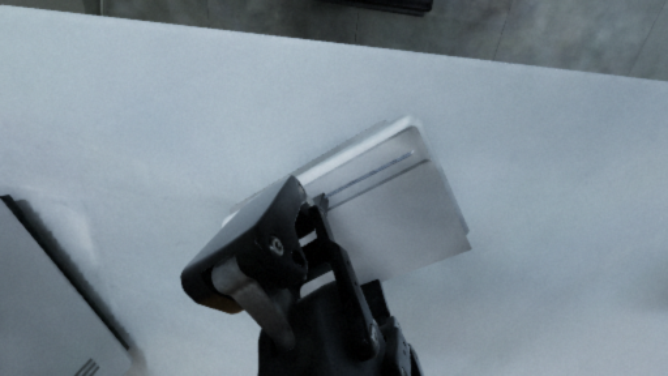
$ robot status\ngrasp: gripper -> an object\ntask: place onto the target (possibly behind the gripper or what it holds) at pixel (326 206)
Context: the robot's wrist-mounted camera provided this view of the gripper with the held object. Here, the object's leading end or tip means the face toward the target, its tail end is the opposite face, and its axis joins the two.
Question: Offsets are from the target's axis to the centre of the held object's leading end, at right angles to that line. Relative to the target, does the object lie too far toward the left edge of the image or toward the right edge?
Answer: It lies too far toward the right edge.

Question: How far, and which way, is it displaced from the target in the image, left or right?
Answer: 9.9 mm right

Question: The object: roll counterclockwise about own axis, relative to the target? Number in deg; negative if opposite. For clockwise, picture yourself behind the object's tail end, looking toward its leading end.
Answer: 2

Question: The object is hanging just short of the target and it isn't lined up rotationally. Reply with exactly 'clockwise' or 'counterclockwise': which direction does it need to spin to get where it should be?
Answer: clockwise

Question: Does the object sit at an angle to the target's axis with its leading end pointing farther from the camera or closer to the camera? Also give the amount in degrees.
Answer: closer, 3°

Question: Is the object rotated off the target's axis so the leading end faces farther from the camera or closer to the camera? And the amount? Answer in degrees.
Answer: closer, 3°

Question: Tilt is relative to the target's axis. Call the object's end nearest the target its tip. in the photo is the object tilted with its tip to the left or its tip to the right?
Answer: right
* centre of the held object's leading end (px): (336, 223)
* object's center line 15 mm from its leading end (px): (334, 234)
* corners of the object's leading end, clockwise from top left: (219, 221), (412, 108), (468, 227), (287, 298)
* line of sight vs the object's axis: 32°
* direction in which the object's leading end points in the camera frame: [0.11, -0.38, 0.92]
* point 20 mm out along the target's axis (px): (325, 215)

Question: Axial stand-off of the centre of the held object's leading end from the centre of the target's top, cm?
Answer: Can't tell exactly from this far: roughly 2.40 to 4.70 cm. A closer look would settle it.
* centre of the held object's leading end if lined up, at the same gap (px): (324, 224)
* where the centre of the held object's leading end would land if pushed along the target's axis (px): (336, 205)
